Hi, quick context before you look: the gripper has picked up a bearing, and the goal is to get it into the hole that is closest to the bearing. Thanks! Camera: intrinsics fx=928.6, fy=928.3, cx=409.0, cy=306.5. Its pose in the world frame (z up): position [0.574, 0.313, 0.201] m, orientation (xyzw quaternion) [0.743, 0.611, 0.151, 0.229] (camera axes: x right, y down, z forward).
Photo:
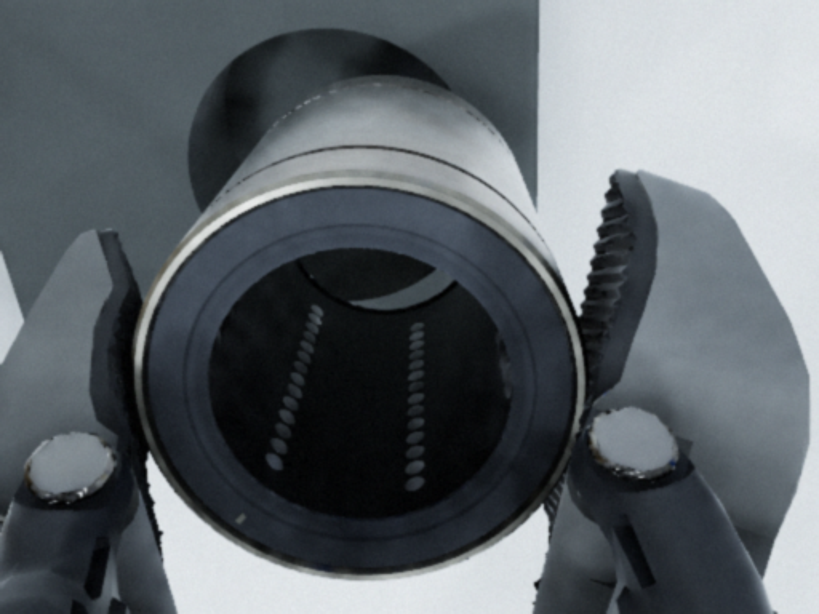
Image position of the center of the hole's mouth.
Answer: (333, 176)

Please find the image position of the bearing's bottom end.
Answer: (383, 219)

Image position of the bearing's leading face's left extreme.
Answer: (244, 184)

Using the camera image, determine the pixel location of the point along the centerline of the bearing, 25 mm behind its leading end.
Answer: (377, 264)

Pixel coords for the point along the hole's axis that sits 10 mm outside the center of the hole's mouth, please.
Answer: (327, 198)

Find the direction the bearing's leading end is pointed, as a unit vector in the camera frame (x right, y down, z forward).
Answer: [0.01, -0.37, 0.93]

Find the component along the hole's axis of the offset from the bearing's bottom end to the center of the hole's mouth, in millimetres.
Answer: 13.5

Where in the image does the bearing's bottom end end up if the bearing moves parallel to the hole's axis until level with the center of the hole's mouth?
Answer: (389, 188)

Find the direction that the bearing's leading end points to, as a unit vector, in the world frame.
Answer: [0.16, -0.07, -0.98]

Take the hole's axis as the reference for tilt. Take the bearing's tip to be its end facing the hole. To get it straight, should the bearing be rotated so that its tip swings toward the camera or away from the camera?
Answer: Toward the camera

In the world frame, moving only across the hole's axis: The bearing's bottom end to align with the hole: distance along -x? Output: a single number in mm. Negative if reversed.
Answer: 4.4

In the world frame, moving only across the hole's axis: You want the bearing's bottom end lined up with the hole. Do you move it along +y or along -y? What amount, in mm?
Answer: 10.0 mm -y

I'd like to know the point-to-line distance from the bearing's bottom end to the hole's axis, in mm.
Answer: 11.0
